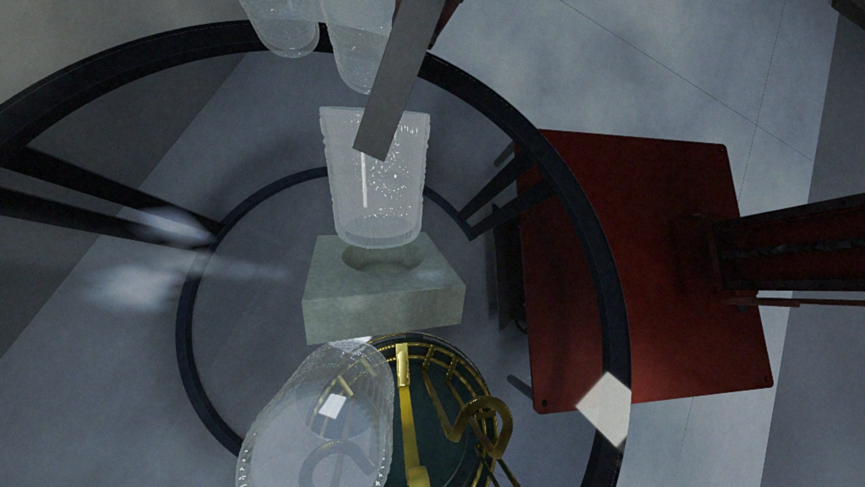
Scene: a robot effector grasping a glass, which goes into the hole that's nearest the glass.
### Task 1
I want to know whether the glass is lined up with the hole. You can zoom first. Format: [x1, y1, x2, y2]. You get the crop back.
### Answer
[290, 150, 460, 320]
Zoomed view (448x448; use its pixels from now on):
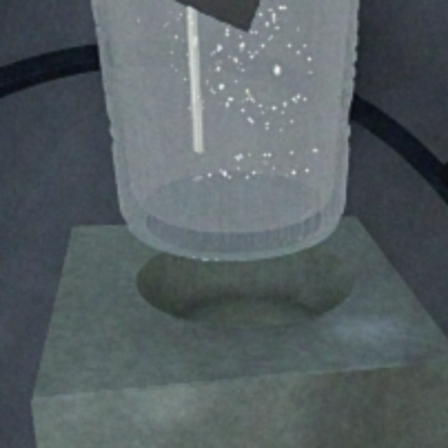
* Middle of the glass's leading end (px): (235, 220)
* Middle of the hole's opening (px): (248, 275)
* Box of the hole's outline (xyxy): [136, 235, 354, 327]
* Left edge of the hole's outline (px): (137, 275)
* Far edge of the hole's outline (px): (247, 235)
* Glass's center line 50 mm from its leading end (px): (232, 66)
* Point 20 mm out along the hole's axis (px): (248, 220)
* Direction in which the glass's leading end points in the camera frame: [-0.06, 0.92, 0.39]
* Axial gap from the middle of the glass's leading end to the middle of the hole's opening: 20.9 mm
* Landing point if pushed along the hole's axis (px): (235, 277)
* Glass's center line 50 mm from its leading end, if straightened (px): (235, 66)
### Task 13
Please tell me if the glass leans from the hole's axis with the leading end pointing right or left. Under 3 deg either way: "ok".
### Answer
ok
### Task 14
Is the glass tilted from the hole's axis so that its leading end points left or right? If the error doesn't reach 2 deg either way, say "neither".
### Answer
neither
